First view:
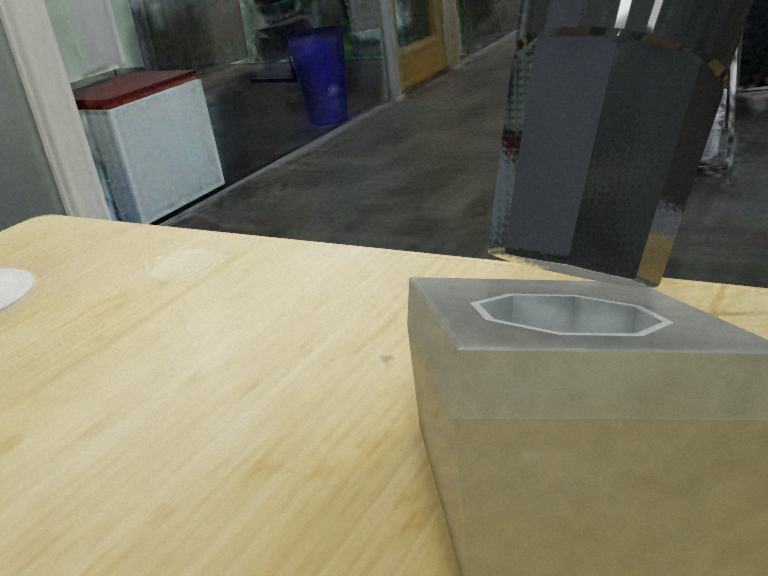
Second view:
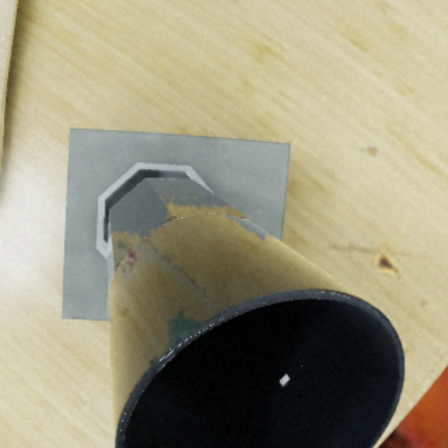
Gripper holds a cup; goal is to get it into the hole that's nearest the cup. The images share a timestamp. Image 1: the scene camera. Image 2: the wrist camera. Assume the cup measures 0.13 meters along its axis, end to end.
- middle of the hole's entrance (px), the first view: (568, 312)
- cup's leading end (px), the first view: (570, 271)
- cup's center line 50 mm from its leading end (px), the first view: (604, 116)
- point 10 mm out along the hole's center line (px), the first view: (570, 281)
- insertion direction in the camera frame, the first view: [-0.04, 0.98, 0.19]
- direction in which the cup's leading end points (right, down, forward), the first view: [-0.22, 0.98, 0.01]
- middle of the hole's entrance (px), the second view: (160, 226)
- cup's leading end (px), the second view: (163, 230)
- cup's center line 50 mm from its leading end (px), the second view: (192, 282)
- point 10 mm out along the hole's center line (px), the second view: (161, 230)
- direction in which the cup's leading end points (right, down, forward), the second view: [-0.14, -0.36, 0.92]
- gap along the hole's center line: 13.3 mm
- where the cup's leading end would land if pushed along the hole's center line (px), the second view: (161, 225)
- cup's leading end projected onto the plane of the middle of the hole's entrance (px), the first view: (566, 312)

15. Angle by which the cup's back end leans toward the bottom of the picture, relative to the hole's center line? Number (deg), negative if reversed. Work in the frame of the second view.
12

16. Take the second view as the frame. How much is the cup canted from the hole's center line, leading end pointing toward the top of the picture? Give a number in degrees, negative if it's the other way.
12

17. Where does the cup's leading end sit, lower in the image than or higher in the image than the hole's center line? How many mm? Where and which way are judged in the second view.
higher, 0.3 mm

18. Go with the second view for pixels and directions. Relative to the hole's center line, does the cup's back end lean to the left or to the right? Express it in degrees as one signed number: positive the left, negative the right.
-8

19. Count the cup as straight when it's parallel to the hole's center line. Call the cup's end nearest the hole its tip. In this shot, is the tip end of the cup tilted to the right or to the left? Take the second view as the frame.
It's tilted to the left.

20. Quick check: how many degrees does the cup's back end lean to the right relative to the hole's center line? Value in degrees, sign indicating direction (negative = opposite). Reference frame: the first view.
8

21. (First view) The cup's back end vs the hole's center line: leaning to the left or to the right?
right
